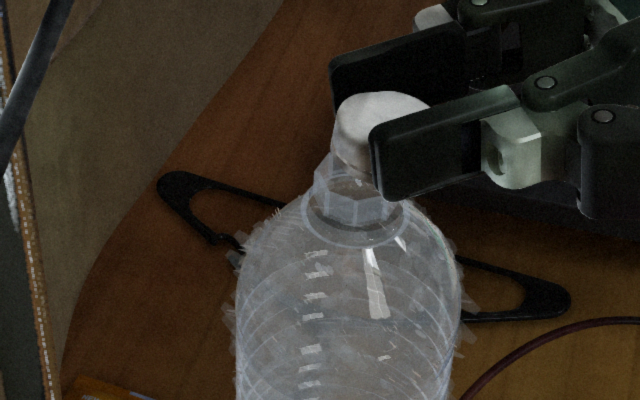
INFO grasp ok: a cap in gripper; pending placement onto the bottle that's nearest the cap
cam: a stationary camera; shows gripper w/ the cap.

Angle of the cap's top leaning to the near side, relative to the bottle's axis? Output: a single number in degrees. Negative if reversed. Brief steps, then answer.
If it were straight, the cap would be seen about 50° from end-on
It's seen about 55° from end-on
Its top leans 55 - 50 = 5° to the far side, so its bottom points to the near side
Final answer: -5

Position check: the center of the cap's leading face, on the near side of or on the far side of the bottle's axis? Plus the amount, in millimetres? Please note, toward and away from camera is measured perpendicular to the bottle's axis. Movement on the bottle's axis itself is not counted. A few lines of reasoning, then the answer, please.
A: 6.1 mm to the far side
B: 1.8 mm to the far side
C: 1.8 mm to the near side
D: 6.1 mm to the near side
Bottom at (383,154), bottle at (358,174)
Gap along the axis ≈ 2.6 mm
Pushed straight on, it lands at (382,161)
Its miss has a component of 15.1 px to the far side
Scale that way ≈ 2.47 px/mm
Offset = 15.1 / 2.47 = 6.1 mm
Final answer: A

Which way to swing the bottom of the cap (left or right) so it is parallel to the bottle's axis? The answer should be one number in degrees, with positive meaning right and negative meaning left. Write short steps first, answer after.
Bottom at (383,154)
10 mm back along its center line: (389,123)
If it were straight, that would be at (386,125)
The difference has a component of 2.9 px right
At about 3.85 px/mm, that's 2.9 / 3.85 = 0.8 mm
Its top leans asin(0.8 / 10) = 5° that way, so its bottom points left
Final answer: 5

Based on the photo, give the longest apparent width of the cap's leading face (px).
107 px

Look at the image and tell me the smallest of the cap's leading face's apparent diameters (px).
62 px

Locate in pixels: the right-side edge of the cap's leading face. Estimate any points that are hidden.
(436,162)

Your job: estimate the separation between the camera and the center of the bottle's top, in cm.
35.0 cm
